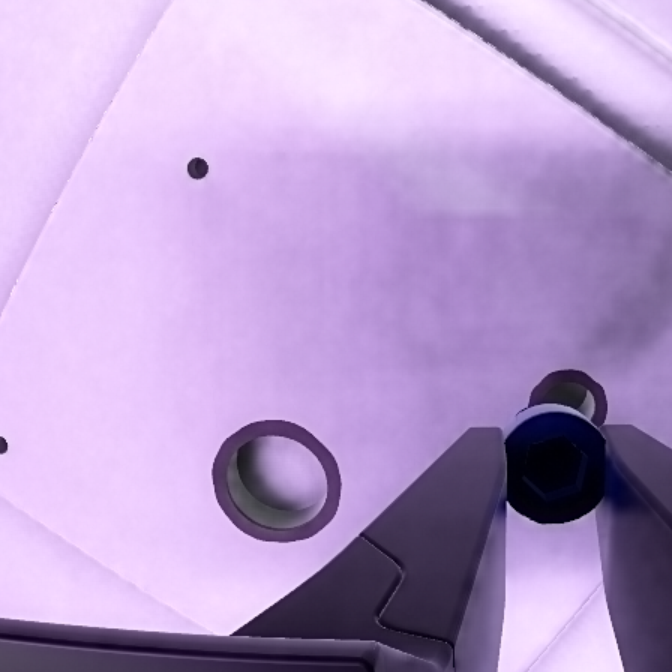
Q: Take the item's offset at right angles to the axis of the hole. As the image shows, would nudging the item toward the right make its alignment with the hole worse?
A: No
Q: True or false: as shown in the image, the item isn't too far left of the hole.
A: False
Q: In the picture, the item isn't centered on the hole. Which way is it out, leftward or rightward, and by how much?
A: Leftward, 5.4 mm
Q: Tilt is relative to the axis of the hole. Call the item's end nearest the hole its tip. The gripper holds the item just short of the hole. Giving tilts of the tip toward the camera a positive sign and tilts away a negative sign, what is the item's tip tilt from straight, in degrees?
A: -12°
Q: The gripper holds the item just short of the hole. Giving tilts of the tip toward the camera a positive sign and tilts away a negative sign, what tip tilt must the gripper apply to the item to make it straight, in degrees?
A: +12°
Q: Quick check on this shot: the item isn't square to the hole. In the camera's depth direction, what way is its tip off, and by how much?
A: Away from the camera, 12°
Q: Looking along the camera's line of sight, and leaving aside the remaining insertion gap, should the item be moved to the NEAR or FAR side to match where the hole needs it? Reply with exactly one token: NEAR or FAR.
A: FAR
